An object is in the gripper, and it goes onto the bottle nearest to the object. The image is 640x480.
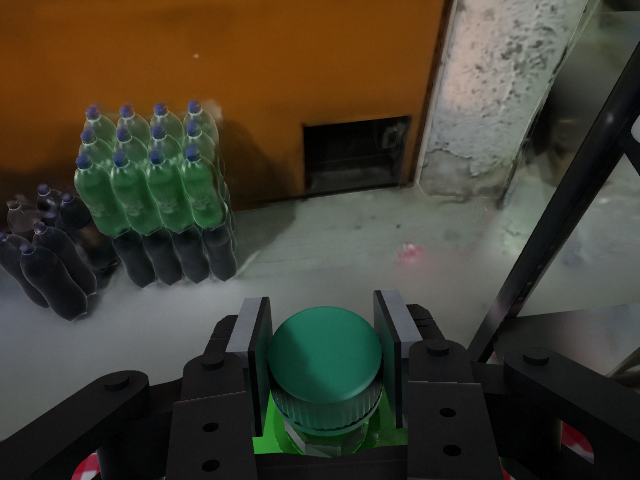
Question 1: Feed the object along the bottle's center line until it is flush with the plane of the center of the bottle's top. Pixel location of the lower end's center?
(326, 389)
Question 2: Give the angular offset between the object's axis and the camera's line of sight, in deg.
30.2
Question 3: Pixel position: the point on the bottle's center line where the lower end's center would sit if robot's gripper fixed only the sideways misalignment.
(327, 395)
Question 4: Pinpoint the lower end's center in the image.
(326, 382)
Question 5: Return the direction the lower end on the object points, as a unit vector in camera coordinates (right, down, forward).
[0.04, 0.71, 0.70]
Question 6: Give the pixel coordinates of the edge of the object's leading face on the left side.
(271, 382)
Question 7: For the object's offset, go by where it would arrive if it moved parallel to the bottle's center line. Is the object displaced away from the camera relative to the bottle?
Yes
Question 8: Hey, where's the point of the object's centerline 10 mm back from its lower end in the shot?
(325, 363)
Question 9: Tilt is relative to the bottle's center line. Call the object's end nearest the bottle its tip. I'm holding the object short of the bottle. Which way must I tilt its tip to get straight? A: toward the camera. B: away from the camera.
B
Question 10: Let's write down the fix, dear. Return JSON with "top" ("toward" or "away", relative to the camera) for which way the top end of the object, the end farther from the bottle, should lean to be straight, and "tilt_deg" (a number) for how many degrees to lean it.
{"top": "toward", "tilt_deg": 8.8}
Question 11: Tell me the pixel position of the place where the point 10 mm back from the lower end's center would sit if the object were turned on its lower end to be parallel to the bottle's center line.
(326, 368)
